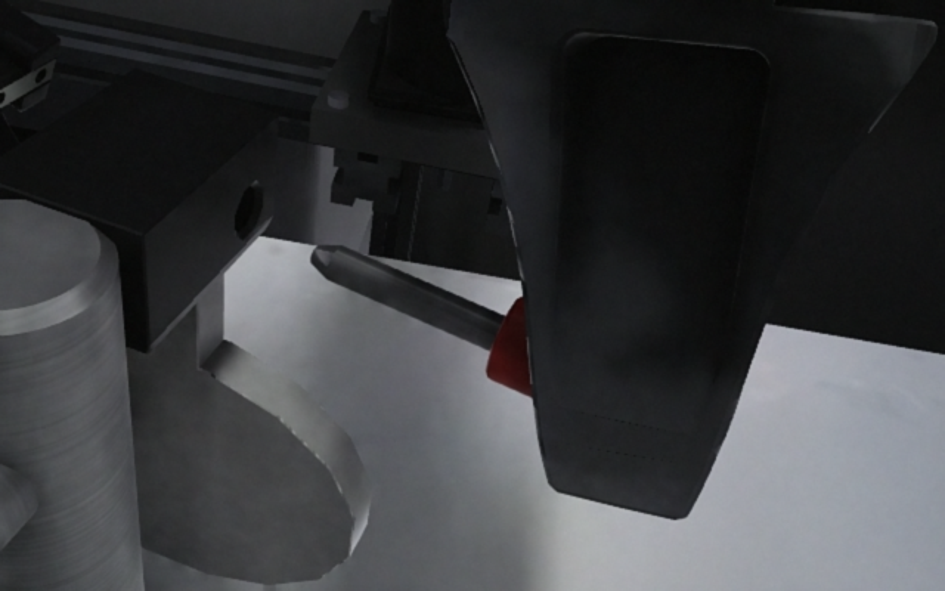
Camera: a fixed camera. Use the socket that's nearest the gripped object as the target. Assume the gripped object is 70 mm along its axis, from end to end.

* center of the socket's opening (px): x=247, y=210
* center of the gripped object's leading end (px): x=314, y=254
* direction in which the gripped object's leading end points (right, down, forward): [-0.90, -0.39, 0.19]
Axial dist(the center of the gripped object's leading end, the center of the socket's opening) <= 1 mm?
no
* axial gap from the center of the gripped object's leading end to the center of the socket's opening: 9.5 mm
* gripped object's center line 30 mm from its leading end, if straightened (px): x=485, y=312
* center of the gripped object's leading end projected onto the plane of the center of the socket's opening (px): x=262, y=236
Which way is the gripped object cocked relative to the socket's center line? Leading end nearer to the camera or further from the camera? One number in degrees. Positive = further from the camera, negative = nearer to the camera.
3
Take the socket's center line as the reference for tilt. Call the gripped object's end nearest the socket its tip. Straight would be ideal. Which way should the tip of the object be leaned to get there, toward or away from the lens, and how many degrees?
Toward the lens, 3°
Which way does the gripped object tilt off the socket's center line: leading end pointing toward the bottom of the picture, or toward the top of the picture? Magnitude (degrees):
up, 4°
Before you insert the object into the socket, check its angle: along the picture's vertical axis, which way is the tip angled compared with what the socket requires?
Up
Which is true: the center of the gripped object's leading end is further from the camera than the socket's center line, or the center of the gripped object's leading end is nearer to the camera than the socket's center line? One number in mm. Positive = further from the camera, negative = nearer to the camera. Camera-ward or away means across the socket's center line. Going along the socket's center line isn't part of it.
9.5
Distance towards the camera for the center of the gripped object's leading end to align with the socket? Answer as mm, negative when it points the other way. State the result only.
9.5
